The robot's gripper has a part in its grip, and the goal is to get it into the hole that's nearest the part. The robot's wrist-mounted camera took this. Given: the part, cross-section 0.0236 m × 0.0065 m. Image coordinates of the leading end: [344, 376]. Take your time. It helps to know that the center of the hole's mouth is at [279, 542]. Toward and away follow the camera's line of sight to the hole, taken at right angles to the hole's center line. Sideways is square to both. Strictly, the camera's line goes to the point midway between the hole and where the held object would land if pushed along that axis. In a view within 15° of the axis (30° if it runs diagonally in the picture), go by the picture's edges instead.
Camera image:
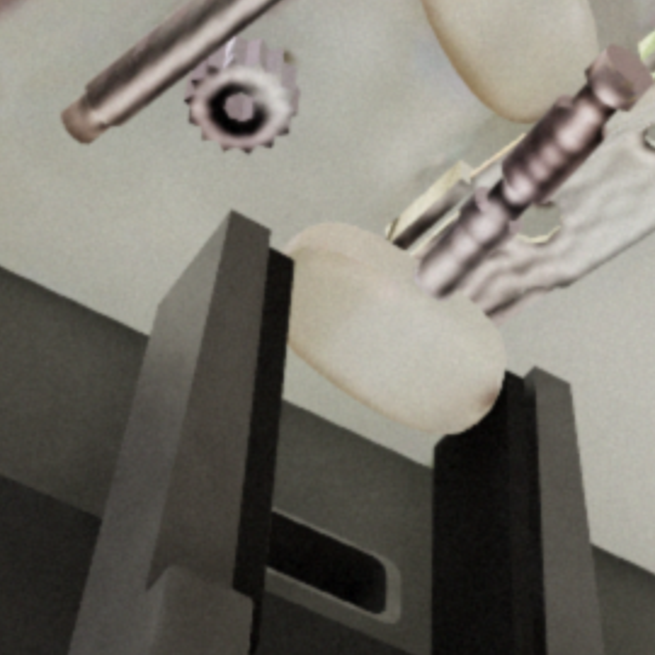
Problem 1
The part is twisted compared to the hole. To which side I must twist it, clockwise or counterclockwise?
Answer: Counterclockwise

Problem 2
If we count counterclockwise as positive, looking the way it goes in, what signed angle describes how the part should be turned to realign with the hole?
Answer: 12°

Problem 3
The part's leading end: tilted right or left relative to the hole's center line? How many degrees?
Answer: Left, 3 degrees

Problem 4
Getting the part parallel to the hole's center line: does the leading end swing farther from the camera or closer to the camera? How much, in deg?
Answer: 0 degrees

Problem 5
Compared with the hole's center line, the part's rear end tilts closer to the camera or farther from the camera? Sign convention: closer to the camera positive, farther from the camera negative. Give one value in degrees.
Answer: 0

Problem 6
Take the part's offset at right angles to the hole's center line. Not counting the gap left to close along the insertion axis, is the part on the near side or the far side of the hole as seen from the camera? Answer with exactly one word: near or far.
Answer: near

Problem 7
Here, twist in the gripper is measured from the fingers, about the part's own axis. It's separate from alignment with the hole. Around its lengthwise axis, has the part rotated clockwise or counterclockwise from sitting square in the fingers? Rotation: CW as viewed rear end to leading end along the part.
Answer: Clockwise
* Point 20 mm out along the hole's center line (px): [385, 414]
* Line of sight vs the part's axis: 55 degrees
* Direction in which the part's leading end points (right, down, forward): [-0.56, 0.64, 0.53]
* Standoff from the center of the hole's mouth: 22.3 mm
